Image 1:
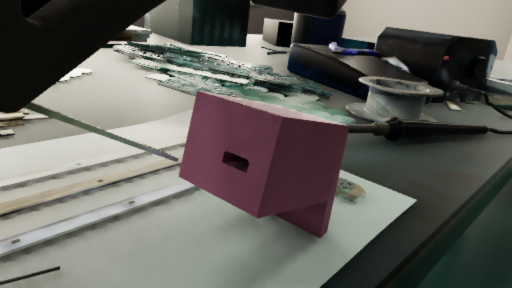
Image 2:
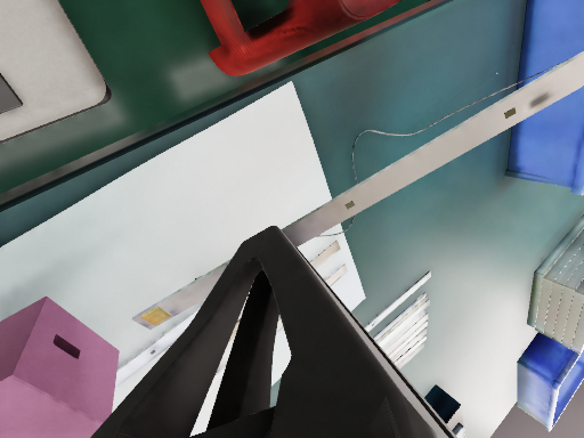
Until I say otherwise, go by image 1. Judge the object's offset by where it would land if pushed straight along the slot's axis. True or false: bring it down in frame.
True

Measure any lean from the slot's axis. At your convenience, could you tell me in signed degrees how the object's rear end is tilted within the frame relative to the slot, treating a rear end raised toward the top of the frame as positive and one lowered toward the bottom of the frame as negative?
+12°

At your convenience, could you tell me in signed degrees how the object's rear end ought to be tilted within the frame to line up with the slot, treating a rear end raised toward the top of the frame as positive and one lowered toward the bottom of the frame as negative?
-12°

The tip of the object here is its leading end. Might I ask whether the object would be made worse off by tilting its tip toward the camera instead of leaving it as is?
No

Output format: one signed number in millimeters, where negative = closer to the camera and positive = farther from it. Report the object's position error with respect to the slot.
7.7
